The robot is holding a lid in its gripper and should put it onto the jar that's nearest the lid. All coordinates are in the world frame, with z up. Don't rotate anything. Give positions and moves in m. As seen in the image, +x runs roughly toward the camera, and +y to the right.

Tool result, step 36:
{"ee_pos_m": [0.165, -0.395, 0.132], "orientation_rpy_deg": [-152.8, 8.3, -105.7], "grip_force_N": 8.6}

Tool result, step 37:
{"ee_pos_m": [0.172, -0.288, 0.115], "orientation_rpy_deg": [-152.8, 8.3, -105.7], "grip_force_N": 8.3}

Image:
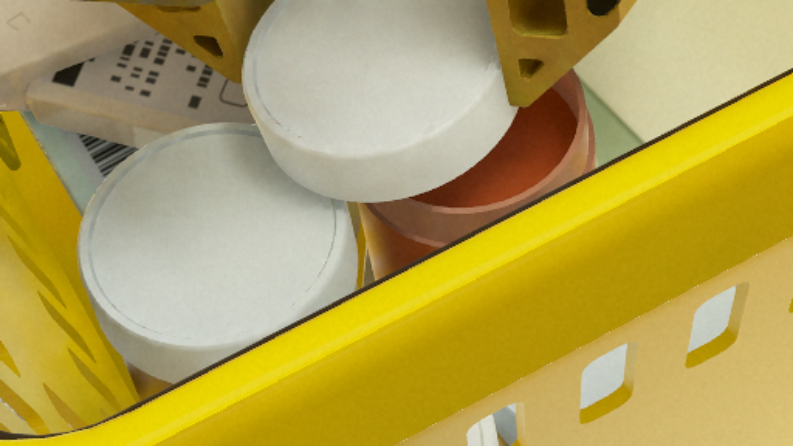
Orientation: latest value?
[-152.8, 8.3, -105.7]
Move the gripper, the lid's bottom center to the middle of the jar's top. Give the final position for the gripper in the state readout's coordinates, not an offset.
[0.173, -0.274, 0.107]
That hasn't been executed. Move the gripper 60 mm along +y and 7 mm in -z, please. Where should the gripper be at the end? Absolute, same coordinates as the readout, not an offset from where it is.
[0.172, -0.228, 0.108]
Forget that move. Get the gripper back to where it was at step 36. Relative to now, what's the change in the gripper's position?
[-0.007, -0.107, 0.017]
